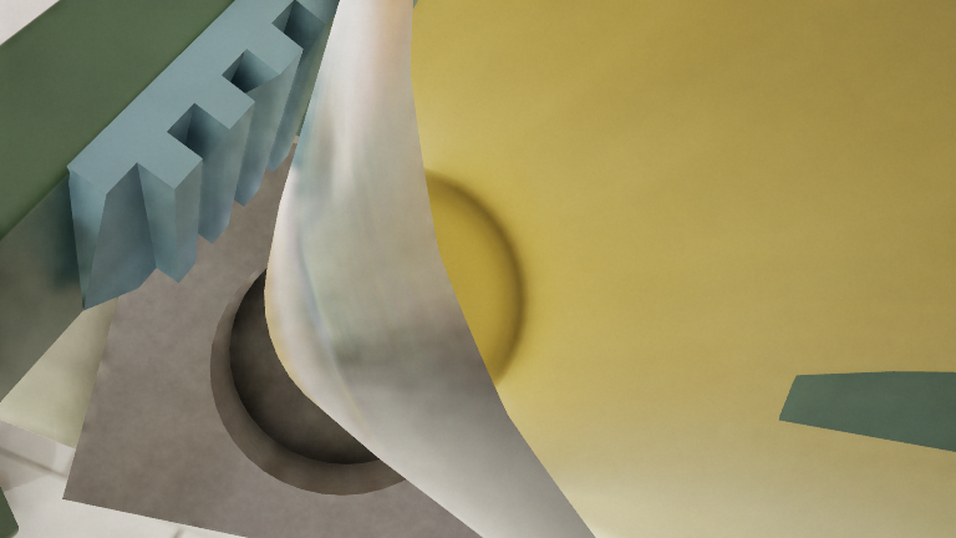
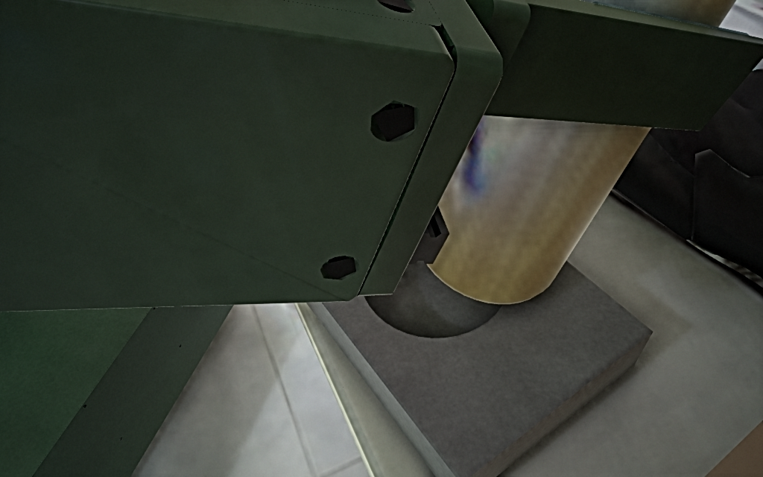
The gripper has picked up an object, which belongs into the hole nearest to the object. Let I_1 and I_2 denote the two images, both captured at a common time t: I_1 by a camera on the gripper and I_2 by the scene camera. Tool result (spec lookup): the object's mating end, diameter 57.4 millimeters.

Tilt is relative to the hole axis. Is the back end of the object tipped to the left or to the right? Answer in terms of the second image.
right
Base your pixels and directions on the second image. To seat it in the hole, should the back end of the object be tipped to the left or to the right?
left
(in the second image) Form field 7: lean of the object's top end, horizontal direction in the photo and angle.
Right, 14°
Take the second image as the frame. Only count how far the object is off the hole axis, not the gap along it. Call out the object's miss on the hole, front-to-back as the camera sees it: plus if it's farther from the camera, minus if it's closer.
+8.0 mm
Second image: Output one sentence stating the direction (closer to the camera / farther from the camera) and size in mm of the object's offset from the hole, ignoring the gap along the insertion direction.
The object is 8.0 mm farther from the camera.
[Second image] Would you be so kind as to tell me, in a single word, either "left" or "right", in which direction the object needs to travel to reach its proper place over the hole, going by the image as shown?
left
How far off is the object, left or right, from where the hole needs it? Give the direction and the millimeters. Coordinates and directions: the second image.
19.2 mm right
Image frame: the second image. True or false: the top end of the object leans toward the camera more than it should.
False
